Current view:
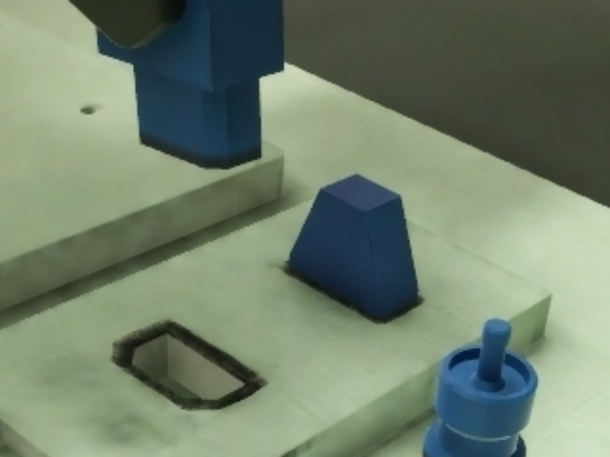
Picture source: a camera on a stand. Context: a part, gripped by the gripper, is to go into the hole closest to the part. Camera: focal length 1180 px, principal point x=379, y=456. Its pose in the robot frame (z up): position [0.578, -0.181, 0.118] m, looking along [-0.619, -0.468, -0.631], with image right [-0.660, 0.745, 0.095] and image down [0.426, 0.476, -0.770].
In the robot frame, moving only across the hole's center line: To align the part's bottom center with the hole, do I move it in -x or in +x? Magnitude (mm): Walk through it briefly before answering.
Move right ≈ -2.0 mm, along [-0.75, 0.66, 0.00]
Move away from the camera ≈ 2.1 mm, along [-0.66, -0.75, 0.00]
x: -2.0 × -0.75 + 2.1 × -0.66 = 0.1 mm
Answer: +x, 0.1 mm
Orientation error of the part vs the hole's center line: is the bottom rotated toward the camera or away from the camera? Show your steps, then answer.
If it were straight, the part would be seen about 65° from end-on
It's seen about 70° from end-on
Its back end leans 70 - 65 = 5° away from the camera, so its bottom points toward the camera
Answer: Toward
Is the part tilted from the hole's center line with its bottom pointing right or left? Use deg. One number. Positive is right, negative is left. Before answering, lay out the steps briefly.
Bottom at x=195, y=148
10 mm back along its center line: x=190, y=69
If it were straight, that would be at x=195, y=72
The difference has a component of 4.5 px left
At about 8.29 px/mm, that's 4.5 / 8.29 = 0.5 mm
Its back end leans asin(0.5 / 10) = 3° that way, so its bottom points right
Answer: 3
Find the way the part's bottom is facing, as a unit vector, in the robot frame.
[0.02, 0.11, -0.99]
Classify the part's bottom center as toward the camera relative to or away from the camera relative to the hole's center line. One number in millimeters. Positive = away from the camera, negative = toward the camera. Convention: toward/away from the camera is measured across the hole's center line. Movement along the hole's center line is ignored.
-2.1
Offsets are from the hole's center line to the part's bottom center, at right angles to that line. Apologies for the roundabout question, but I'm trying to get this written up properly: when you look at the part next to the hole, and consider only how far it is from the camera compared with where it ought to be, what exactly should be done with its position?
Move it farther from the camera
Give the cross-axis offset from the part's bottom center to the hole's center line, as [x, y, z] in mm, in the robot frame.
[0.1, -2.9, 0.0]
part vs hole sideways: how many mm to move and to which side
2.0 mm, left
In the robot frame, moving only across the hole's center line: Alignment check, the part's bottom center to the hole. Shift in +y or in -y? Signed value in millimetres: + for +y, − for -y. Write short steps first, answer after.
Move right ≈ -2.0 mm, along [-0.75, 0.66, 0.00]
Move away from the camera ≈ 2.1 mm, along [-0.66, -0.75, 0.00]
y: -2.0 × 0.66 + 2.1 × -0.75 = -2.9 mm
Answer: -2.9
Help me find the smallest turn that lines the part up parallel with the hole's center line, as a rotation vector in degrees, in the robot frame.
[-6, 1, 0]
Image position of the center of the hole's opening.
x=182, y=367
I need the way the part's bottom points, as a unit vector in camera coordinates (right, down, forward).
[-0.03, 0.83, 0.56]
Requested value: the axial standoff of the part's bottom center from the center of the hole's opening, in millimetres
35.6 mm
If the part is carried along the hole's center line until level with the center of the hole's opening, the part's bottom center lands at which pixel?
x=196, y=376
